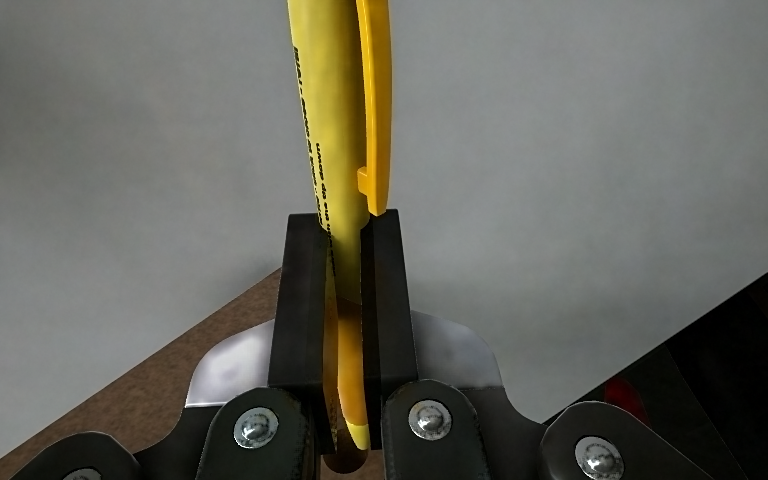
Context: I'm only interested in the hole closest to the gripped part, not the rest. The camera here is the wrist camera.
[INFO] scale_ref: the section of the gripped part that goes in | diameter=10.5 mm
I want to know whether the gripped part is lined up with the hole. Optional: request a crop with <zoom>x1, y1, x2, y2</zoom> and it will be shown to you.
<zoom>280, 310, 450, 480</zoom>
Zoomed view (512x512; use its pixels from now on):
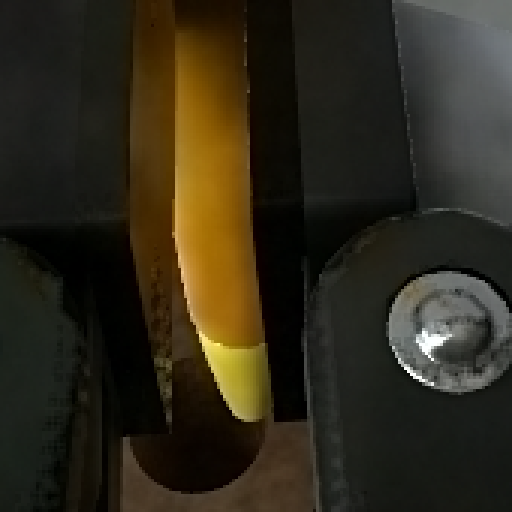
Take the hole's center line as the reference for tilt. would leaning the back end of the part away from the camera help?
no
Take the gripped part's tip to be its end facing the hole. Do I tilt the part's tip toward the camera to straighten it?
No.
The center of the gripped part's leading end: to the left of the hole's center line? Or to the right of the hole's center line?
Right
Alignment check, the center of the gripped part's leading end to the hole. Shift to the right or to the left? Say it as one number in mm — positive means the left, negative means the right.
5
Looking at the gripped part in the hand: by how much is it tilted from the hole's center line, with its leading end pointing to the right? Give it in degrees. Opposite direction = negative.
-1
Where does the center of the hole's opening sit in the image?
(197,422)
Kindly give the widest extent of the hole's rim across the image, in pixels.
143 px
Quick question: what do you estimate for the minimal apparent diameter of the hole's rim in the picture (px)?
132 px
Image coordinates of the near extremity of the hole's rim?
(206,492)
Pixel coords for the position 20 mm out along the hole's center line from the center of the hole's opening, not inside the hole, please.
(178,312)
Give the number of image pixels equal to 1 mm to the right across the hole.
10.9
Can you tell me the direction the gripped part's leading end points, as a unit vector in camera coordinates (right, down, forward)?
[0.02, 0.80, 0.60]
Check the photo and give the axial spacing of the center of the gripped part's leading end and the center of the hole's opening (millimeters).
3 mm
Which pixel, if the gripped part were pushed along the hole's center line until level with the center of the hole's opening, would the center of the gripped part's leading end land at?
(253,414)
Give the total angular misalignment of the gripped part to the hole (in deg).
5 degrees
